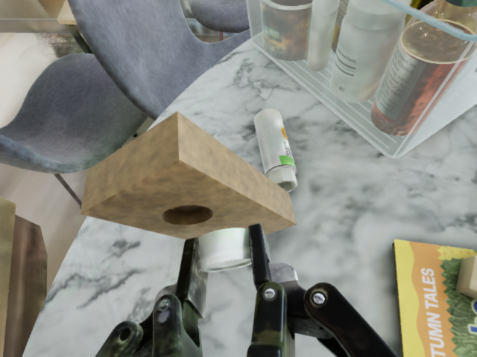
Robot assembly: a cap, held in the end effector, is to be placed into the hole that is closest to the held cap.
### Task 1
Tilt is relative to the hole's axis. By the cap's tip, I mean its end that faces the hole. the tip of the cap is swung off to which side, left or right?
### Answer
left
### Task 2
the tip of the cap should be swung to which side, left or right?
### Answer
right
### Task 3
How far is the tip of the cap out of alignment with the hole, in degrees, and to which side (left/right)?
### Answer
3 degrees, left
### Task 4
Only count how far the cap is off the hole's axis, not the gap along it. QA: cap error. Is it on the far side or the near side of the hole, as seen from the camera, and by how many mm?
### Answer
Near side, 5.8 mm
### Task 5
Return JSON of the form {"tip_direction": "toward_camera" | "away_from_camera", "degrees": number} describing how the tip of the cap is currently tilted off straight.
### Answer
{"tip_direction": "toward_camera", "degrees": 4}
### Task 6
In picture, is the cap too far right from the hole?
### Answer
Yes
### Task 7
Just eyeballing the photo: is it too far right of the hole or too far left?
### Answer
It's too far right.
